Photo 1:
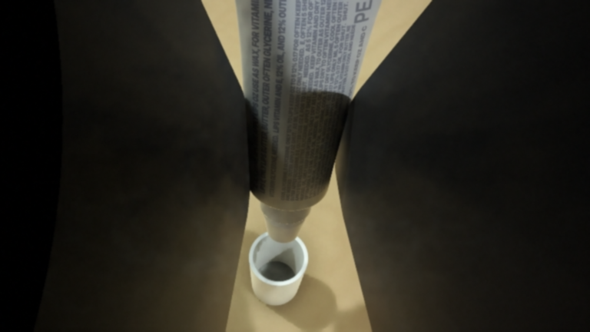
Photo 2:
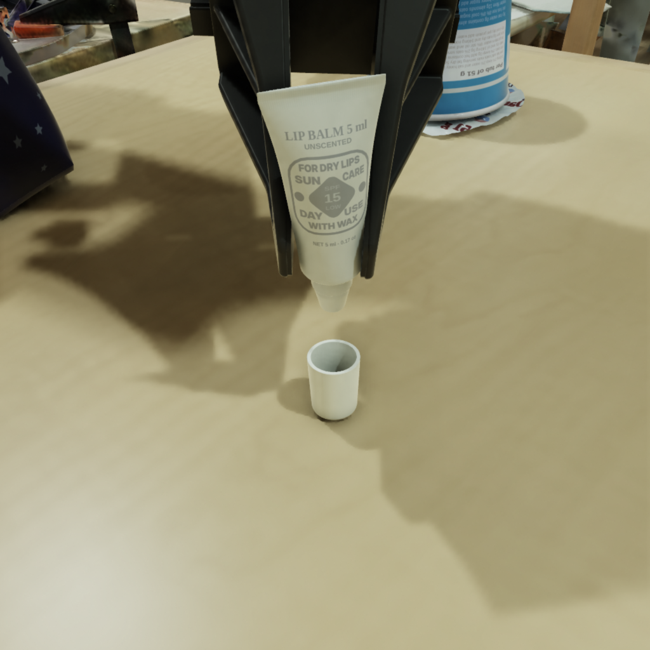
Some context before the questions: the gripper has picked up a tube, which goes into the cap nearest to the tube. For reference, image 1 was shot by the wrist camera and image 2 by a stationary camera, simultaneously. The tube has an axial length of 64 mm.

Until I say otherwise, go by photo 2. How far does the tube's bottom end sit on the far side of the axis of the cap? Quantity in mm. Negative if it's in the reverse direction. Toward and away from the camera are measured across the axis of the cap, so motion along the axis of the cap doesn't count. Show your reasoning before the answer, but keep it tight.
Photo 2: lower end at [332, 304], cap at [333, 356]
Photo 1: lower end at [282, 232], cap at [278, 256]
Let g be the gap along the axis, d the offset away from photo 2's camera, and s the offset to the right in photo 2
s ≈ 0.2 mm
In photo 2 it looks 14.0 mm out along the axis: 0.75 g + 0.66 d = 14.0
In photo 1 it looks 5.3 mm out along the axis: 0.39 g - 0.91 d - 0.14 s = 5.3
Solving: g = 17.3 mm, d = 1.6 mm
So: 1.6
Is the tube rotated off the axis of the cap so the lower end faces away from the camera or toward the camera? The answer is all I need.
away
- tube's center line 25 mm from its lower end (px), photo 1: [293, 144]
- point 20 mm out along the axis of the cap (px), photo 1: [284, 219]
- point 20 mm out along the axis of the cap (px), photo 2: [331, 299]
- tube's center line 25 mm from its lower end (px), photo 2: [329, 234]
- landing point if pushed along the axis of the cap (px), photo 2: [334, 352]
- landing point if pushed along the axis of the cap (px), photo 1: [278, 262]
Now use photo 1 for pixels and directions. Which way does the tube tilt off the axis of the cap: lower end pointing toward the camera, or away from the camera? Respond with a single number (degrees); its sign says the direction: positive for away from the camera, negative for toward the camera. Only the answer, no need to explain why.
-12
